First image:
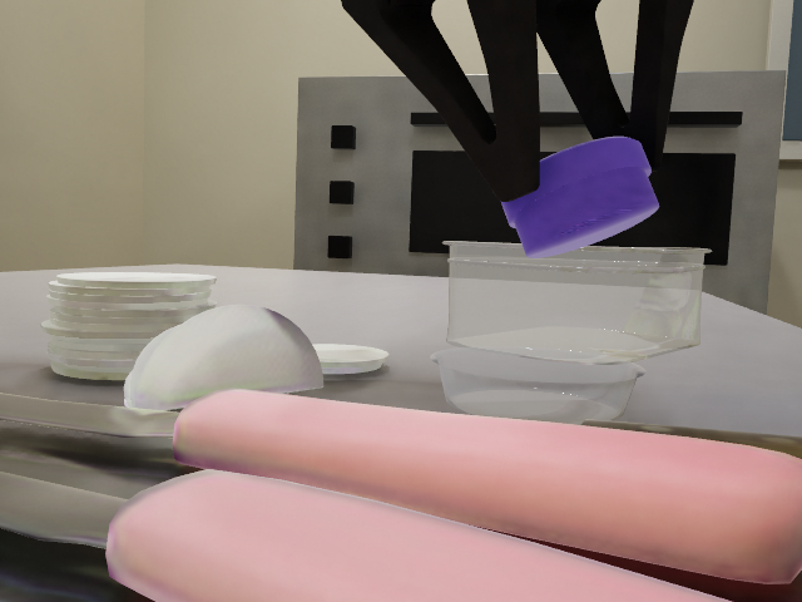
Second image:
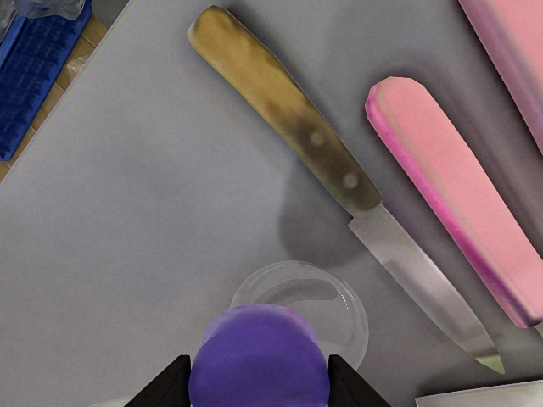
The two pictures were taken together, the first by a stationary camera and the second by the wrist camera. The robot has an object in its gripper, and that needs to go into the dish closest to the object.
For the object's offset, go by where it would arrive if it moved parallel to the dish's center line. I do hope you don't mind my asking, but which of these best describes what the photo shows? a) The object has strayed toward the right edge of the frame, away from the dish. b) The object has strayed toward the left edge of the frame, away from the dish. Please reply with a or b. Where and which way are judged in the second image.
b
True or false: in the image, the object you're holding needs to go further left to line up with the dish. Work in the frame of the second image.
False
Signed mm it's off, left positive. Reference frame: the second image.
11 mm
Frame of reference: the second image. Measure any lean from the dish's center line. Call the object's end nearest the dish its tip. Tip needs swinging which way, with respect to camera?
Away from the camera.
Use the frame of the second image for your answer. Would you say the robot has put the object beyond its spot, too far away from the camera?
No
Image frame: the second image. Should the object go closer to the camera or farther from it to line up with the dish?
Farther
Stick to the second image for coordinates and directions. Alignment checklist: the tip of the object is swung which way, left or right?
left
